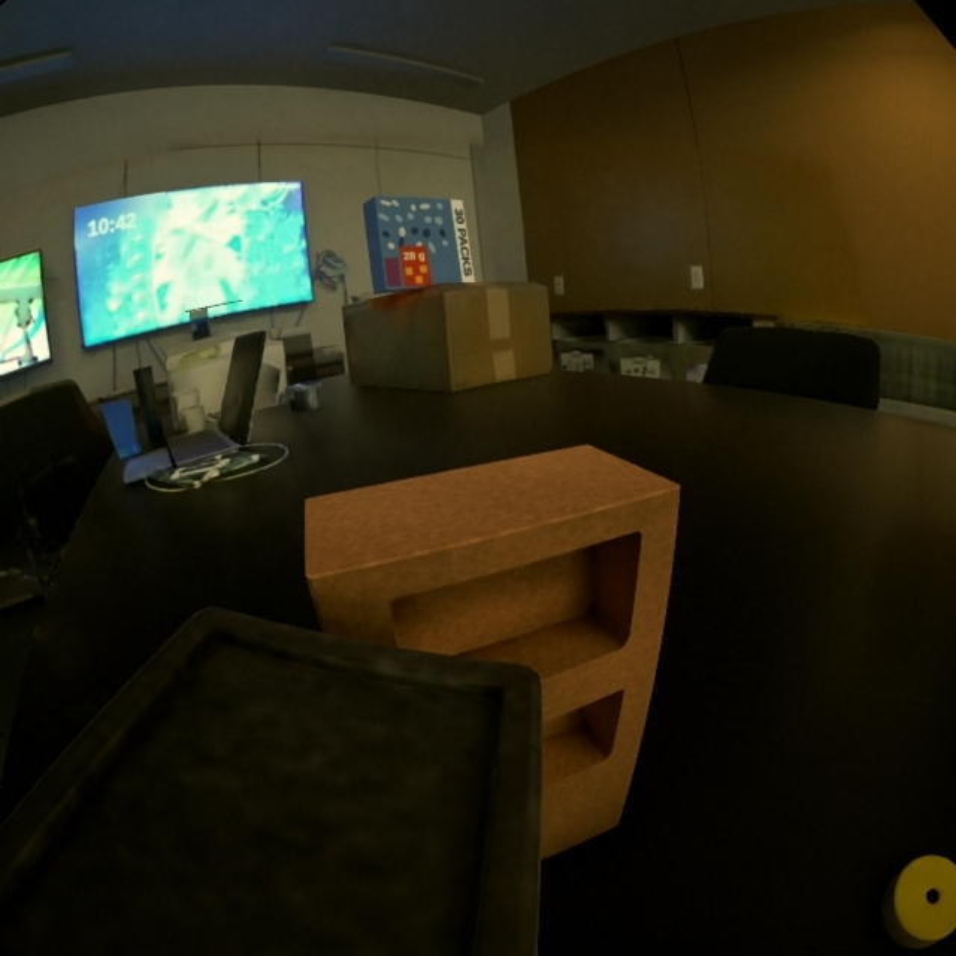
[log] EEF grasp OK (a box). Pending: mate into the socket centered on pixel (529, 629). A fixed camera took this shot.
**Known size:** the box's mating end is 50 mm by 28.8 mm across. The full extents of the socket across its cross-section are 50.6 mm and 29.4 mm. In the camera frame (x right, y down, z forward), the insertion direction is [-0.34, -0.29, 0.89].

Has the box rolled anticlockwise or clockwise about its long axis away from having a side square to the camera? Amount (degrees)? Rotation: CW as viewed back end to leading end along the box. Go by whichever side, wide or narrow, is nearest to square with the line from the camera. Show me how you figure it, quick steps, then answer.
Across its leading end, its midline runs from [221, 670] to [523, 733]
Square to the camera, that would run from [218, 634] to [507, 764]
So it's rolled about 19° anticlockwise
Answer: anticlockwise, 19°

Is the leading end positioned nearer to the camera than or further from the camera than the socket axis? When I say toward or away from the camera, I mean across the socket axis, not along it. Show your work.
Leading end at [358, 708], socket at [529, 629]
Gap along the axis ≈ 12.8 mm
Pushed straight in, it lands at [348, 656]
Its miss has a component of 50.8 px nearer to the camera
Scale that way ≈ 4.22 px/mm
Offset = 50.8 / 4.22 = 12.0 mm
Answer: nearer

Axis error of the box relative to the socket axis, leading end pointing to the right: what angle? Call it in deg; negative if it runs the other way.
24

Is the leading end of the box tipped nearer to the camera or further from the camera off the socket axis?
further

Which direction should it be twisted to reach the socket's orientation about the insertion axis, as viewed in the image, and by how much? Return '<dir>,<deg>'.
counterclockwise,10

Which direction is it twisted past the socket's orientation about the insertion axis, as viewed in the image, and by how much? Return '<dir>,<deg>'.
clockwise,10

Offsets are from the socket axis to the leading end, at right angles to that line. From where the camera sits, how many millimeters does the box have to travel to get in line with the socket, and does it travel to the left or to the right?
31.6 mm, to the right

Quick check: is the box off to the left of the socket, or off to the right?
It's off to the left.

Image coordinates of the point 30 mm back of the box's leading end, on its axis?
[282, 881]

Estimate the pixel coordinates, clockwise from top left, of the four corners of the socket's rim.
[384, 599], [641, 529], [630, 644], [413, 719]

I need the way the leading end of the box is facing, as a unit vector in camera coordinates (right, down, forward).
[0.10, -0.29, 0.95]

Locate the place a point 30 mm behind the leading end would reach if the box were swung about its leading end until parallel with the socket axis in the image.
[406, 889]
